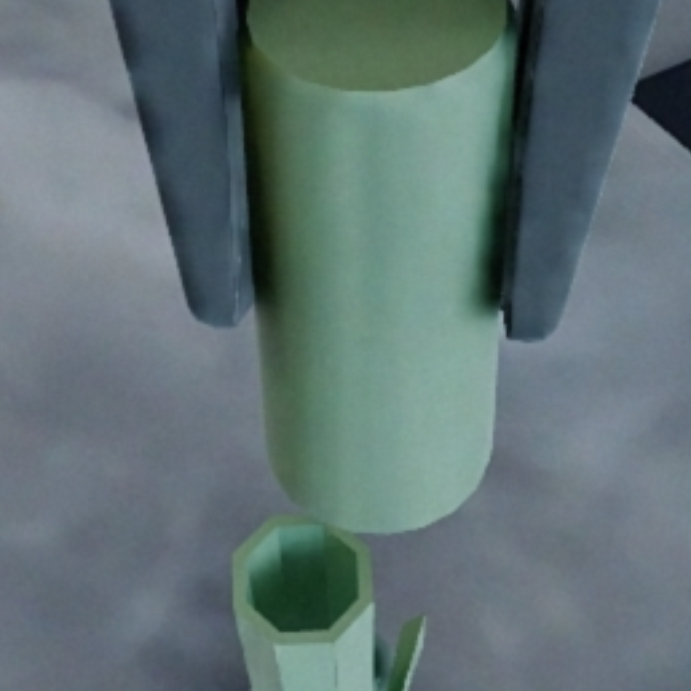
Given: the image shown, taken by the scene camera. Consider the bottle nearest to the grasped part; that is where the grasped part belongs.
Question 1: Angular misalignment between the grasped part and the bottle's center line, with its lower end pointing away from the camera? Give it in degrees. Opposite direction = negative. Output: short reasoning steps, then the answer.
If it were straight, the grasped part would be seen about 28° from end-on
It's seen about 37° from end-on
Its back end leans 37 - 28 = 9° farther from the camera, so its lower end points closer to the camera
So: -9
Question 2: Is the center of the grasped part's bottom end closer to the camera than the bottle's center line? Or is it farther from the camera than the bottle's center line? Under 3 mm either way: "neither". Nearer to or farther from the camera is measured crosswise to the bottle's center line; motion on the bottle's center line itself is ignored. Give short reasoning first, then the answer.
Lower end at (377, 440), bottle at (302, 577)
Gap along the axis ≈ 27.2 mm
Pushed straight on, it lands at (376, 558)
Its miss has a component of 15.0 px farther from the camera
Scale that way ≈ 8.67 px/mm
Offset = 15.0 / 8.67 = 1.7 mm
So: neither
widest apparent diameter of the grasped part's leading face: 225 px
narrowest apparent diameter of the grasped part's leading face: 179 px
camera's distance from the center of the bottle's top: 15.3 cm
